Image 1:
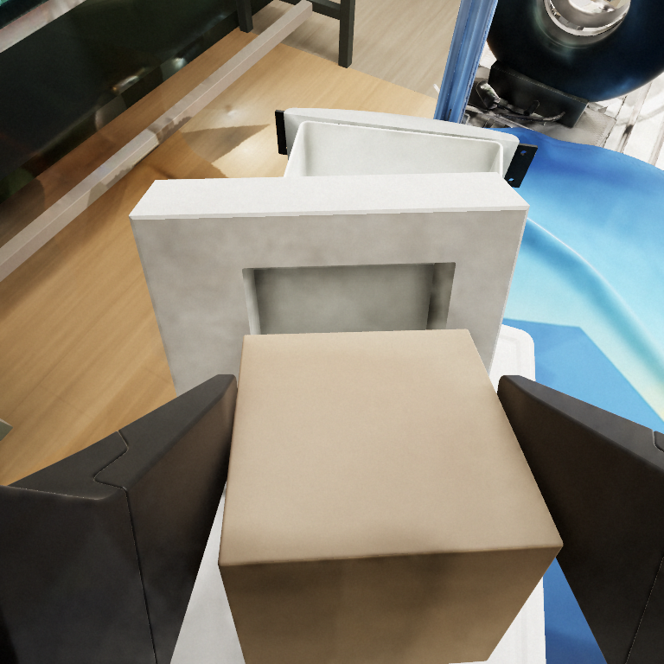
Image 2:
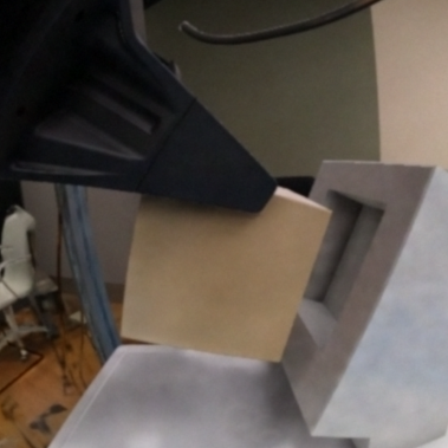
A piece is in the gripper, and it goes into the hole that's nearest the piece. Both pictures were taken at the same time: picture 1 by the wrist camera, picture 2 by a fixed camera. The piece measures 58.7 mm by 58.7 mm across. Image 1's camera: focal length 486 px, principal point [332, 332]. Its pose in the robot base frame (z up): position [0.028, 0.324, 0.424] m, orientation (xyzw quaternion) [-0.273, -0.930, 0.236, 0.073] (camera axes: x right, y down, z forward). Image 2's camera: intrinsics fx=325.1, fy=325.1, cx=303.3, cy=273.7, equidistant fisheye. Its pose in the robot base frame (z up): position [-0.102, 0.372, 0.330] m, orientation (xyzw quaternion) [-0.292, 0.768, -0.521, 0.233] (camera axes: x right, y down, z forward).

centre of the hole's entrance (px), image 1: [348, 349]
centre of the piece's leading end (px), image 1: [352, 407]
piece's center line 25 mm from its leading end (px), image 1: [361, 480]
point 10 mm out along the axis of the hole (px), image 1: [350, 370]
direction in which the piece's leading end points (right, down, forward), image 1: [-0.07, -0.64, 0.77]
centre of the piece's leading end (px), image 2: [284, 265]
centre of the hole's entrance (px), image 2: [326, 258]
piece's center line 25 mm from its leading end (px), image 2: [226, 251]
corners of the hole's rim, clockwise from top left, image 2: [328, 188], [388, 203], [322, 353], [286, 293]
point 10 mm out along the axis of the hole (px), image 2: [306, 251]
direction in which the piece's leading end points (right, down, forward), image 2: [0.91, 0.20, 0.37]
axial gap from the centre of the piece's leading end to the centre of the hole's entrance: 16.9 mm
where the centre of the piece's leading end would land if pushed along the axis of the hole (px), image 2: [319, 275]
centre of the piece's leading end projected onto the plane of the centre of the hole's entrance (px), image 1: [348, 370]

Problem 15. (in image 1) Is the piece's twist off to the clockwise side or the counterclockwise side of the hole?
clockwise

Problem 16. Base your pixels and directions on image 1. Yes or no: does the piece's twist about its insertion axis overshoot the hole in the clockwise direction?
Yes

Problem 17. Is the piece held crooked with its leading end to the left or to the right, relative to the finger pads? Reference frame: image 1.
left

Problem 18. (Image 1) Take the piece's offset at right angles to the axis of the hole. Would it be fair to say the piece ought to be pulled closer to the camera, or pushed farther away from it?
pulled

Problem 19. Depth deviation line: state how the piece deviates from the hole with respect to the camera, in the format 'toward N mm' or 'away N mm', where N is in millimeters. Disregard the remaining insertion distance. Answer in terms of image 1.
away 8.3 mm

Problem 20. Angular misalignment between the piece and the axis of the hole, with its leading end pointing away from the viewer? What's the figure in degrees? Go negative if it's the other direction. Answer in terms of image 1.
-3.9

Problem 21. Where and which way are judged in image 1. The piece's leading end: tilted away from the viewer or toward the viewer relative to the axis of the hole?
toward

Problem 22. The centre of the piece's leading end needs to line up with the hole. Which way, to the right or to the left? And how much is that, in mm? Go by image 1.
right, 0.8 mm

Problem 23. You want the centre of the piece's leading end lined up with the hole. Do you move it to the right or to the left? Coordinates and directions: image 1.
right

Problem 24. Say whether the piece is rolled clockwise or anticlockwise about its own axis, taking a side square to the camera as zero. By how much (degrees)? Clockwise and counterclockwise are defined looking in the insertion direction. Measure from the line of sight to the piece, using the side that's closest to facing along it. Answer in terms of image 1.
clockwise, 7.7 degrees
